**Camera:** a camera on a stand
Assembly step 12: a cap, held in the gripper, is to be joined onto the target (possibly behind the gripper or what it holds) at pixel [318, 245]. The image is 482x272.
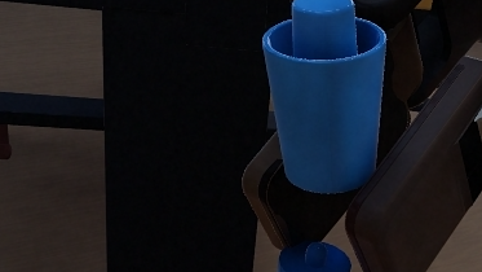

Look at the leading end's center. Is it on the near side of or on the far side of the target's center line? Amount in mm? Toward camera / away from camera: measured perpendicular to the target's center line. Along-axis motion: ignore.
Far side, 0.3 mm
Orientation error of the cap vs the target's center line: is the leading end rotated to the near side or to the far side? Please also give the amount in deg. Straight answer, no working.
Far side, 1°
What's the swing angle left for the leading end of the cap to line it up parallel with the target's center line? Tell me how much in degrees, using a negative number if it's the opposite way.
+10
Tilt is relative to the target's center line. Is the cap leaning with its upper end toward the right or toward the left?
Its upper end is leaning toward the left.
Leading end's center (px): (330, 170)
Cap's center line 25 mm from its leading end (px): (323, 17)
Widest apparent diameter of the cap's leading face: 92 px
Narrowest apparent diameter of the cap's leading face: 47 px
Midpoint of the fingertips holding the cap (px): (319, 240)
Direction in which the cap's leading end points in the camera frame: [0.00, 0.81, 0.59]
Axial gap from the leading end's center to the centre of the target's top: 14.3 mm
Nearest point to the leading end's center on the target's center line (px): (329, 171)
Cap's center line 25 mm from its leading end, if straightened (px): (353, 18)
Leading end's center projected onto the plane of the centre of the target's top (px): (319, 244)
